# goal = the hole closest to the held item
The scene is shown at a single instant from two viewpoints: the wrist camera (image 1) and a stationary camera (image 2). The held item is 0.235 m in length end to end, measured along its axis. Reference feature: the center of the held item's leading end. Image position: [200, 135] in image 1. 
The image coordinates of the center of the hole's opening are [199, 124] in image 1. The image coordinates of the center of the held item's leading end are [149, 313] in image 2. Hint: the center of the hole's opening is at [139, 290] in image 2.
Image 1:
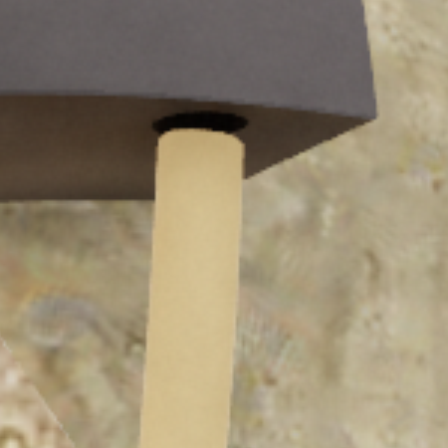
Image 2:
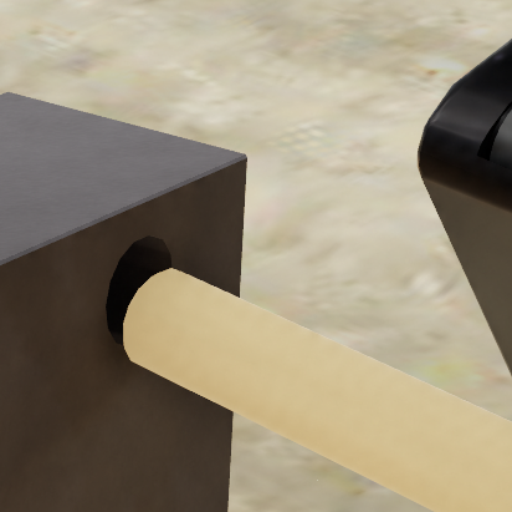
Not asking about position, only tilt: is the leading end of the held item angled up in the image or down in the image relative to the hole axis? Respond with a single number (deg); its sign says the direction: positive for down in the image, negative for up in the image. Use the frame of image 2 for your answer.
-6.8
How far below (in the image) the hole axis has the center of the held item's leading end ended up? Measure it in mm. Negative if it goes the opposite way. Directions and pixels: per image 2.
+3
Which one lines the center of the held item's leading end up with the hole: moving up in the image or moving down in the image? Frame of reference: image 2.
up
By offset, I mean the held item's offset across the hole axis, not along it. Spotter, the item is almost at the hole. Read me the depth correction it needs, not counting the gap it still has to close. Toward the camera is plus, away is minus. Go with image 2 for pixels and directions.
+3 mm
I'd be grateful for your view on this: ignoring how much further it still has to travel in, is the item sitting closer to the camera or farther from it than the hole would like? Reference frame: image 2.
farther
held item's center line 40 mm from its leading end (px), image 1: [197, 369]
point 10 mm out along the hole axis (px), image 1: [205, 182]
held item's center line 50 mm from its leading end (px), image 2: [451, 446]
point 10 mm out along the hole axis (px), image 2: [200, 308]
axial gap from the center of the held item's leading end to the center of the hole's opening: 1 mm
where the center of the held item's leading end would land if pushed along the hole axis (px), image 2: [144, 311]
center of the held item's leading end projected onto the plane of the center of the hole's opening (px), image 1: [200, 130]
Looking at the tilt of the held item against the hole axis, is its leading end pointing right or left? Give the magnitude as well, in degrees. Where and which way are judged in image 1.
right, 4.7°
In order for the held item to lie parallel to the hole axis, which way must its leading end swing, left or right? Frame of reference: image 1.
left
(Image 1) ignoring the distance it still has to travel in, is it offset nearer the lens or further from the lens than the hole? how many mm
further from the lens, 4 mm
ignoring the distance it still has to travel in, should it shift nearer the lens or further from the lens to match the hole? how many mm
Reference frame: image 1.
nearer the lens, 4 mm
